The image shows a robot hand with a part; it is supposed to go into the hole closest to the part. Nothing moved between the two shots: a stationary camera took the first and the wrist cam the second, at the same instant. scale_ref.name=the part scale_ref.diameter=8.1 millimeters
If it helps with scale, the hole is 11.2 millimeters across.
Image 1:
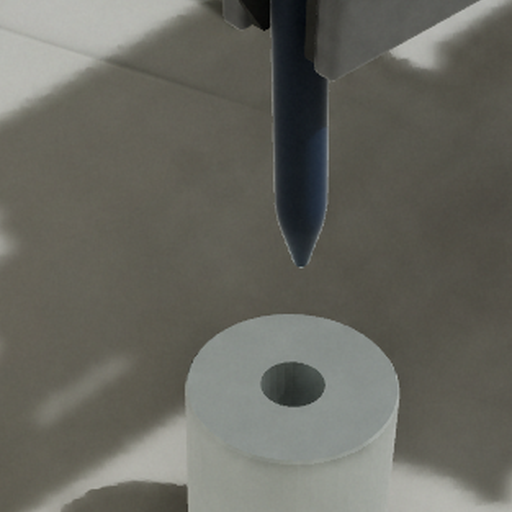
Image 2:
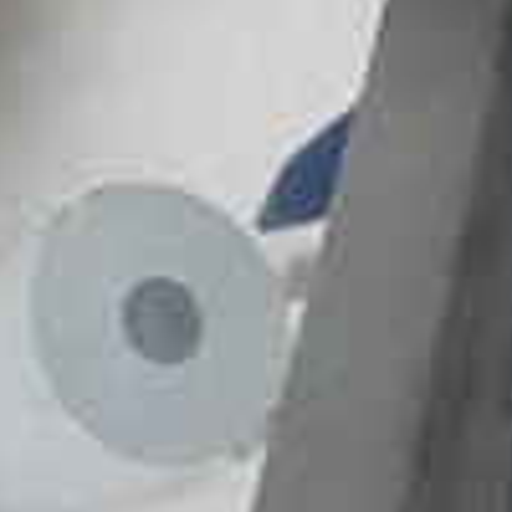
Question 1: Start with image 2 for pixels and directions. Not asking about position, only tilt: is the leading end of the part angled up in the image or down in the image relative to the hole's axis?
Down

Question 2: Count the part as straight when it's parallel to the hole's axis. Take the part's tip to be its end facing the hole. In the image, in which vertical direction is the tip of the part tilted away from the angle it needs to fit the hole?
Down

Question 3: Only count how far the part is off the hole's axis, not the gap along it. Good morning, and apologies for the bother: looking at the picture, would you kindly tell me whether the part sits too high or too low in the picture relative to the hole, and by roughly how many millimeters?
Too high, by 2.5 mm

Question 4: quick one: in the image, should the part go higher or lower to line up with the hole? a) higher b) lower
b

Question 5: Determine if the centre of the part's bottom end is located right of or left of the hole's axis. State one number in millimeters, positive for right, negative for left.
-1.9

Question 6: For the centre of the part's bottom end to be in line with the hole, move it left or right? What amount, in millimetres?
Right, 1.9 mm
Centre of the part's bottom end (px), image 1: [301, 268]
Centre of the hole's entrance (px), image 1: [292, 384]
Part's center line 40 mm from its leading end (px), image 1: [300, 61]
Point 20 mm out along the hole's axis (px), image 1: [296, 296]
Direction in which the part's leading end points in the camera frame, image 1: [0.00, 0.64, 0.77]
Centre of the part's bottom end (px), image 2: [256, 229]
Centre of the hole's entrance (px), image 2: [163, 320]
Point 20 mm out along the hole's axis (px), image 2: [236, 275]
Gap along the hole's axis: 28.7 mm
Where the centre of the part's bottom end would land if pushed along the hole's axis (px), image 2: [150, 299]
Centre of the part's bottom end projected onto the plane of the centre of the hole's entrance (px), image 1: [295, 396]
